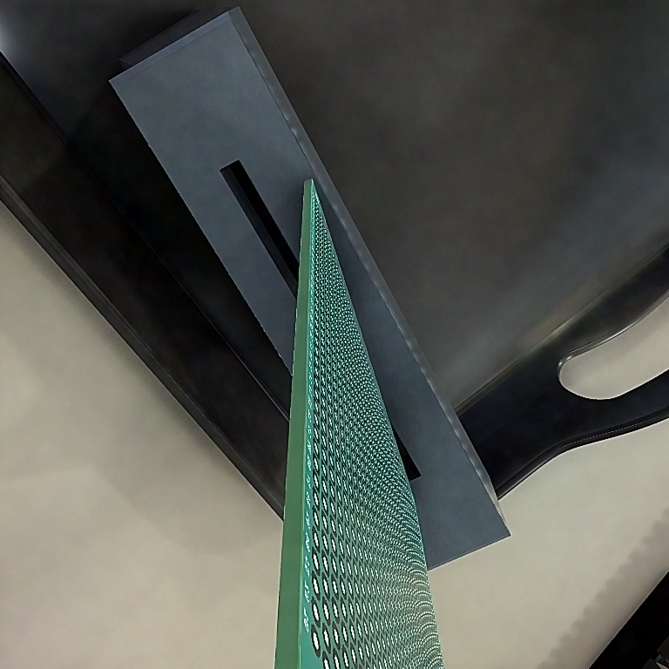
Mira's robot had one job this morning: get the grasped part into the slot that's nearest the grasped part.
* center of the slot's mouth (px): [329, 337]
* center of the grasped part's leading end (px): [364, 356]
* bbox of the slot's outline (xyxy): [219, 159, 421, 483]
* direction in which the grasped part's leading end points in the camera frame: [-0.02, -0.42, 0.91]
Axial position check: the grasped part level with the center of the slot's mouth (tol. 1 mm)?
yes
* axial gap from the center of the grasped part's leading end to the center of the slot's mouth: 0 mm
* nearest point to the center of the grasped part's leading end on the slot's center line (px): [329, 337]
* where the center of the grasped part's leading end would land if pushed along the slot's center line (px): [364, 355]
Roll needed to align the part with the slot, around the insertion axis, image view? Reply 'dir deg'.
ccw 10.9
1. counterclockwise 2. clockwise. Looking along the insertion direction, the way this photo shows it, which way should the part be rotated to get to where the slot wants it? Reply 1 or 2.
1
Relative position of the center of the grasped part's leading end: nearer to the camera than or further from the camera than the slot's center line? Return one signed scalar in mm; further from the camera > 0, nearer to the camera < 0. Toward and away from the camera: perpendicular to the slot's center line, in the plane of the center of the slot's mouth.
5
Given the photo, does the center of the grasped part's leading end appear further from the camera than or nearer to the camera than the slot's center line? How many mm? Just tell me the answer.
5 mm further
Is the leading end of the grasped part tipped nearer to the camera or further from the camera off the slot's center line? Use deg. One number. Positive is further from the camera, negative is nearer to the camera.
-0.6
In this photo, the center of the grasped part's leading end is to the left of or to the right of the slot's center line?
right
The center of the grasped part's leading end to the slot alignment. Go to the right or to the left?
left
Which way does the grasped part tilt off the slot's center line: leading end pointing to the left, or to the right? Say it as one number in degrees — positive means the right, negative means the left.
0.9
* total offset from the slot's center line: 9 mm
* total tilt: 1.1 degrees
